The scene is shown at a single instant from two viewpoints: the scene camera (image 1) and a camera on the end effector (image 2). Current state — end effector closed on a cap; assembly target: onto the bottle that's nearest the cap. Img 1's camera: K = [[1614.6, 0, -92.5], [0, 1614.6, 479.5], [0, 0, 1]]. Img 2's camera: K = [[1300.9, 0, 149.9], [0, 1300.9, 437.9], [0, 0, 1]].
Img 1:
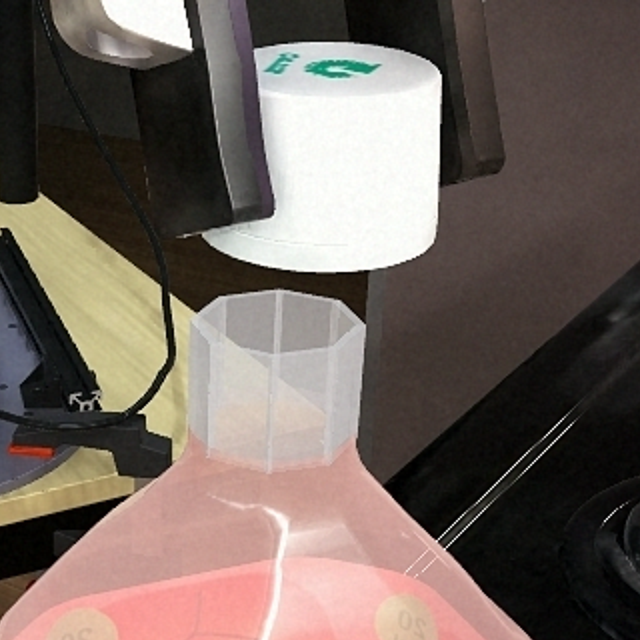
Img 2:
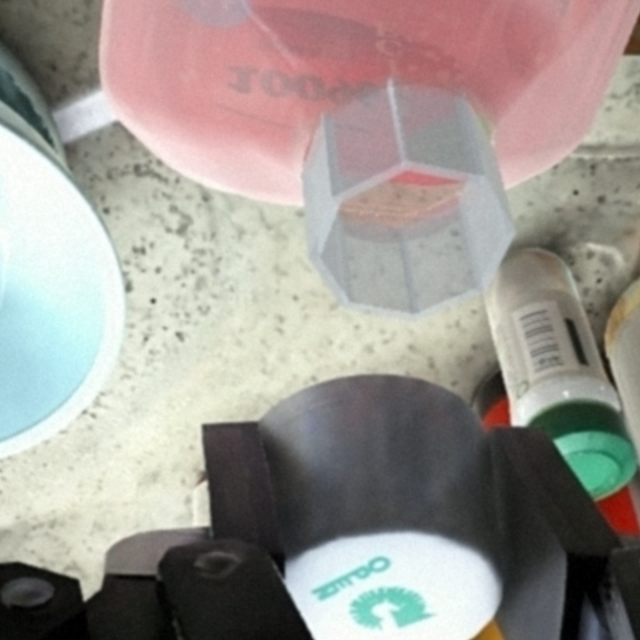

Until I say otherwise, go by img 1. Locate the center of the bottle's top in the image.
(276, 322)
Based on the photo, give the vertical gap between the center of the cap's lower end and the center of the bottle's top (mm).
22.5
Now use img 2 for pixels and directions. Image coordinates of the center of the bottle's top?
(410, 245)
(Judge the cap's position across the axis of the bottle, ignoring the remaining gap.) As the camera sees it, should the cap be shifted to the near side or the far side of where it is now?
the near side
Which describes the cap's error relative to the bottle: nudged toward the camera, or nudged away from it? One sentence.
It's nudged away from the camera.
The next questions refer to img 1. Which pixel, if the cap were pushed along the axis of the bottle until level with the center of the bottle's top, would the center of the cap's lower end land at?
(307, 373)
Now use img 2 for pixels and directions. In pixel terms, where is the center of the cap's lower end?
(362, 460)
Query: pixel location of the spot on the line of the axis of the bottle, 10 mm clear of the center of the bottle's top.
(418, 294)
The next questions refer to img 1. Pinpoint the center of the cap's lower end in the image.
(315, 230)
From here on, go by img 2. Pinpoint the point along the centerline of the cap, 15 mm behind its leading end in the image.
(374, 549)
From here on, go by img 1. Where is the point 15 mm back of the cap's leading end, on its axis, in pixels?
(324, 127)
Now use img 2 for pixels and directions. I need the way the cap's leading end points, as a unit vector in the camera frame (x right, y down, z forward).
[0.01, -0.73, 0.68]
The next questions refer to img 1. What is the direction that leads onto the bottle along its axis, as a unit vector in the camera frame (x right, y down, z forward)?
[0.07, 0.87, 0.48]
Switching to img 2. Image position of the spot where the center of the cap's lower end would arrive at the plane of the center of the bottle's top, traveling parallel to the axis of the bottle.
(349, 345)
